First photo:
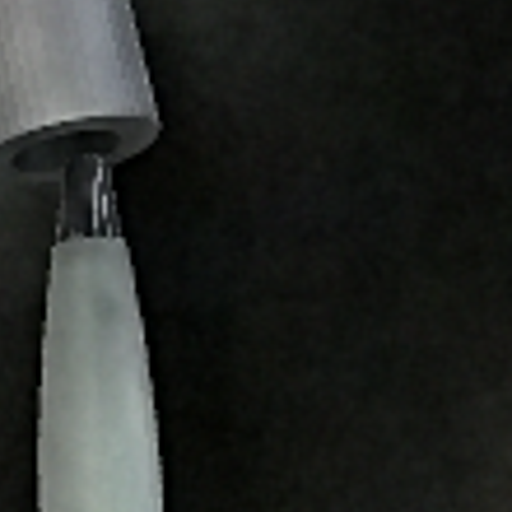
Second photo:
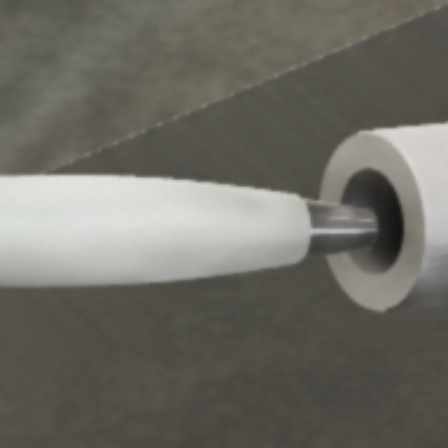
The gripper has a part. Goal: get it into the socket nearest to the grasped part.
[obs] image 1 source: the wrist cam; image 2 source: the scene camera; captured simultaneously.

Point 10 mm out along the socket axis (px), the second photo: (290, 230)
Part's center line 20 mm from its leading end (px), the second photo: (190, 230)
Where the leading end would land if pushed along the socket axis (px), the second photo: (380, 227)
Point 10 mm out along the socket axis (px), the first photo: (90, 251)
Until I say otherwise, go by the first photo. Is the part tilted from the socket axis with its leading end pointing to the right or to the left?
Right
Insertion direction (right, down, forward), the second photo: [0.82, -0.09, 0.57]
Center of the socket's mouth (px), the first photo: (67, 151)
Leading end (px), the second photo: (370, 228)
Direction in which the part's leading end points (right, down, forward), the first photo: [-0.06, -0.95, 0.30]
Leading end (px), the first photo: (85, 159)
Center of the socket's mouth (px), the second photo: (371, 221)
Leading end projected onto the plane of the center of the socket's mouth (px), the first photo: (82, 147)
